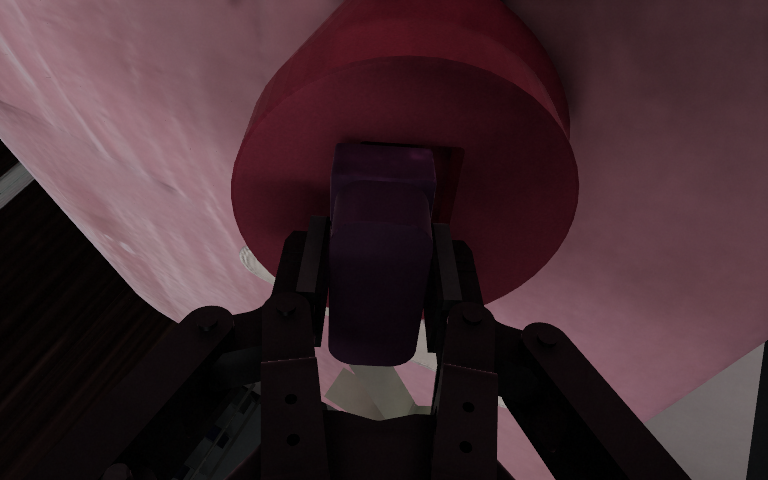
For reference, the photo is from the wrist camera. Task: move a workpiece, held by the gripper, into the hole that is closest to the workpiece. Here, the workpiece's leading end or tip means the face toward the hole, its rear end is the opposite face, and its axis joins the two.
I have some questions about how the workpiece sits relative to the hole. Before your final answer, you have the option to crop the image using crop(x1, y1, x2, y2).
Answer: crop(250, 50, 560, 360)
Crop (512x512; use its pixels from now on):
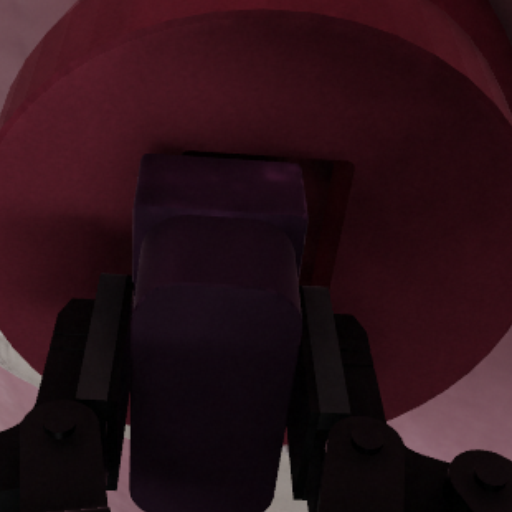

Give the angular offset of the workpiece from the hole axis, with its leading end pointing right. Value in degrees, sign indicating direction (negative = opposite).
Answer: -1

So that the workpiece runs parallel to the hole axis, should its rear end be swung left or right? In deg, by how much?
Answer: left, 1 degree

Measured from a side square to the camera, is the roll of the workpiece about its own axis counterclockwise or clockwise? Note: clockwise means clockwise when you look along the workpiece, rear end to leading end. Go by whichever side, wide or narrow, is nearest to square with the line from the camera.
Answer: clockwise

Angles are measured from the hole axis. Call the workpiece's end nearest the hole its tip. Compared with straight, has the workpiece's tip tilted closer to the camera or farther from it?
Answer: Farther from the camera.

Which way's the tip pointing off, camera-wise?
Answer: Away from the camera.
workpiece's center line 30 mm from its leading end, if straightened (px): (207, 394)

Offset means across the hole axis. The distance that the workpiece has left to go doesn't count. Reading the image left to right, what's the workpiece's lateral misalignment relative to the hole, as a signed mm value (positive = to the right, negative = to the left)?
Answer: -9 mm
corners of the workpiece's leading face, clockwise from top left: (140, 152), (302, 163), (268, 396), (136, 389)
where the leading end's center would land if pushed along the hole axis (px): (212, 264)
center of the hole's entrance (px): (253, 279)

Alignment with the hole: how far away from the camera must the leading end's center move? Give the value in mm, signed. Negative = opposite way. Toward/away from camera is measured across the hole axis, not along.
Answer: +4

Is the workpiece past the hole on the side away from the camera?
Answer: No
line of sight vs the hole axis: 42 degrees
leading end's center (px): (211, 287)
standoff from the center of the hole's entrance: 7 mm
